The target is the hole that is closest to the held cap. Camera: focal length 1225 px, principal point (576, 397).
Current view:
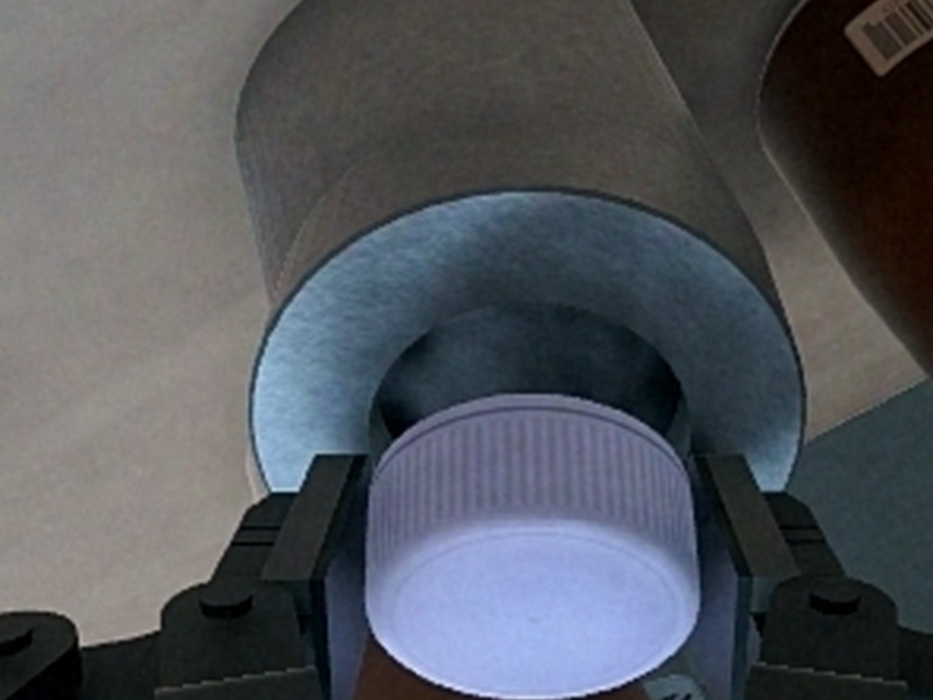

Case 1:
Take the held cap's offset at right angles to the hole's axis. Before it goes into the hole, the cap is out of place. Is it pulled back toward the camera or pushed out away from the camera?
Pushed out

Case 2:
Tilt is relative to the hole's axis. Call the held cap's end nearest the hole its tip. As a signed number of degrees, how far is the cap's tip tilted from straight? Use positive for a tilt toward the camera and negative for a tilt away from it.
+11°

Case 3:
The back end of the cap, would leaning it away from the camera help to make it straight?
No

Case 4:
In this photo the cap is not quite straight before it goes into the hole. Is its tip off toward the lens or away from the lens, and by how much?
Toward the lens, 11°
